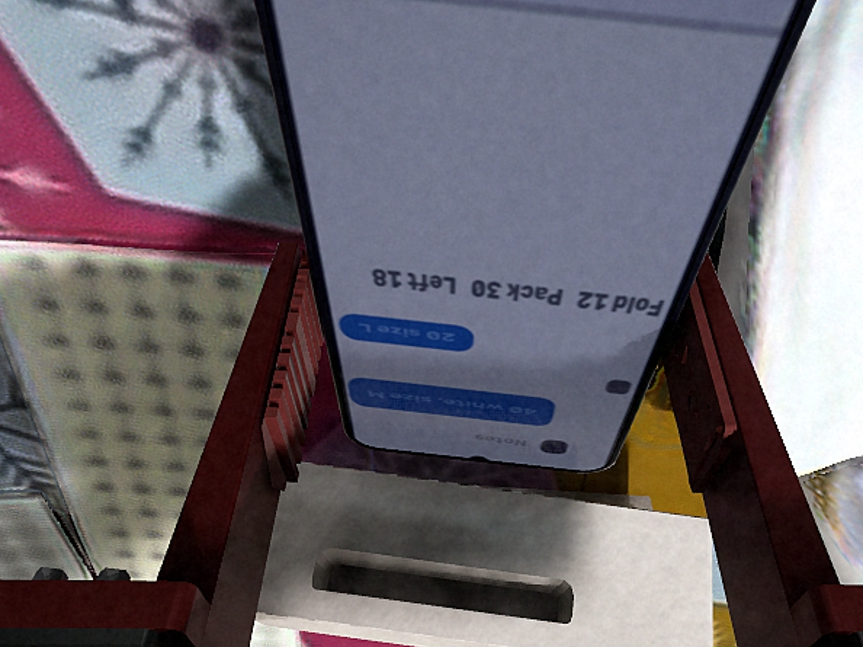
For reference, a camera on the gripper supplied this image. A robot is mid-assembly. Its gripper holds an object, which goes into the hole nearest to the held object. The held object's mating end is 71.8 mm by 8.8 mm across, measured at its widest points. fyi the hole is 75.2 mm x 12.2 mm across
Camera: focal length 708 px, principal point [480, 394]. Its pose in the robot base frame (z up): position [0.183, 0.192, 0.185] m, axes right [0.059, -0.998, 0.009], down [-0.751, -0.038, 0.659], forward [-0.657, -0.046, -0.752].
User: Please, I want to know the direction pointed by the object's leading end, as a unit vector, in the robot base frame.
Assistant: [-0.97, 0.00, -0.25]

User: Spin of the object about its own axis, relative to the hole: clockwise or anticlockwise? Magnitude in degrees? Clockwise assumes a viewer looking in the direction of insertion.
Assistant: anticlockwise, 1 degree

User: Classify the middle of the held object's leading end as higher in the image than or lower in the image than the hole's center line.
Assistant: higher

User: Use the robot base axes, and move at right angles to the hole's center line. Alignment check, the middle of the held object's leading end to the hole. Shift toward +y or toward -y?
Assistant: +y

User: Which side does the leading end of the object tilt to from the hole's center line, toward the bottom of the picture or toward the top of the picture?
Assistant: down

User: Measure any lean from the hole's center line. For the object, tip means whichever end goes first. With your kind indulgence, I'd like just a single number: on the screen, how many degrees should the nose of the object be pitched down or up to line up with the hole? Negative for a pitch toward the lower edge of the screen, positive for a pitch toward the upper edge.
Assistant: +11°

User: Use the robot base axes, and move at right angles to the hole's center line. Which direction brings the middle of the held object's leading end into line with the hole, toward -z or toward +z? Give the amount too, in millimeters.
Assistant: +z, 29 mm

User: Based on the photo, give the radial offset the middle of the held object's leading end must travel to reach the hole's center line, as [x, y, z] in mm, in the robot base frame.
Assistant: [-13.7, 8.0, 28.7]
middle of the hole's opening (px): [444, 585]
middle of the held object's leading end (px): [478, 451]
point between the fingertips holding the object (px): [492, 290]
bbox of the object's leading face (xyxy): [361, 425, 593, 477]
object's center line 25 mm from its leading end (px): [484, 400]
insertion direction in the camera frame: [-0.06, 0.39, 0.92]
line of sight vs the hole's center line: 8 degrees
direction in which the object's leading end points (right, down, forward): [-0.05, 0.56, 0.83]

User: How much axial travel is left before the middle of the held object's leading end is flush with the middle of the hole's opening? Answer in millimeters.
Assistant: Unclear when looking along the axis: probably 10 to 32 mm. A side view would settle it.
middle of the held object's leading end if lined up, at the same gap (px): [445, 569]
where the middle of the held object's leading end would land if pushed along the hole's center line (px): [474, 478]
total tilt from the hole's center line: 11 degrees
